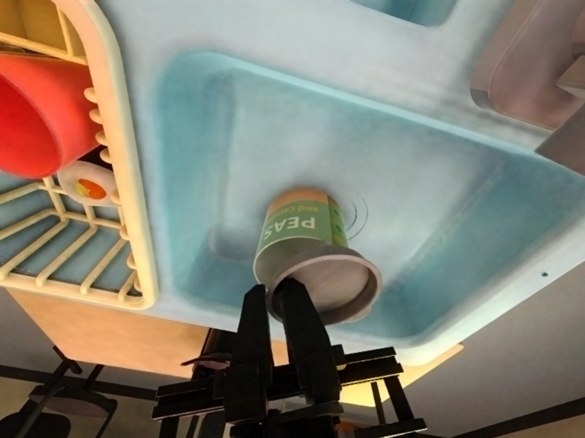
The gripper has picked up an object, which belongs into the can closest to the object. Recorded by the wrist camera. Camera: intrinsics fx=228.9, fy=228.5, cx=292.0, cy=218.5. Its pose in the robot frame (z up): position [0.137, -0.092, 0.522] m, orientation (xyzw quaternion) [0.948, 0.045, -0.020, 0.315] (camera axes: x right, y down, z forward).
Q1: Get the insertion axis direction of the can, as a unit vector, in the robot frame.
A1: [0.00, 0.00, -1.00]

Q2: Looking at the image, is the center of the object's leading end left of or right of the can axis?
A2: right

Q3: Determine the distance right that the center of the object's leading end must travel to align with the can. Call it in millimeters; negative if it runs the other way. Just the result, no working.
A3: -11.4

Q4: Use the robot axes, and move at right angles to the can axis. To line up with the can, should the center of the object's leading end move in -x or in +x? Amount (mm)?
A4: -x, 11.2 mm

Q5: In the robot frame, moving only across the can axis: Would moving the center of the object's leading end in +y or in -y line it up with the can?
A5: -y

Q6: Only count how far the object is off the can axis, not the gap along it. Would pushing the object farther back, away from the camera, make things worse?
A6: No

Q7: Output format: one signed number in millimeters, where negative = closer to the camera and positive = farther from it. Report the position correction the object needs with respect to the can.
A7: 1.4

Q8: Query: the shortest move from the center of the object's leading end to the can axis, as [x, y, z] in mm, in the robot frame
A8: [-11.2, -2.8, 0.0]

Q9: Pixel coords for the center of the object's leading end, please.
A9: (320, 282)

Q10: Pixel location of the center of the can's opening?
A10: (302, 273)

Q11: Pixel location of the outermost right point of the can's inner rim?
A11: (351, 274)

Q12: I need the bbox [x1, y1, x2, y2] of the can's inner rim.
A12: [255, 237, 350, 301]

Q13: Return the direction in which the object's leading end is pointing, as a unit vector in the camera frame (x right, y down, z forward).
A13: [-0.13, -0.58, 0.80]

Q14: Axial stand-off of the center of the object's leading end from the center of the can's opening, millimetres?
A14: 7.8 mm

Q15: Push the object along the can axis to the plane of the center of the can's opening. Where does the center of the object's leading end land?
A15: (320, 272)

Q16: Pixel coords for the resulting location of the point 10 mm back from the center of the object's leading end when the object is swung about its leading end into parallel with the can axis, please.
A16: (321, 296)

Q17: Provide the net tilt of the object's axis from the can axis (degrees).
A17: 11 degrees
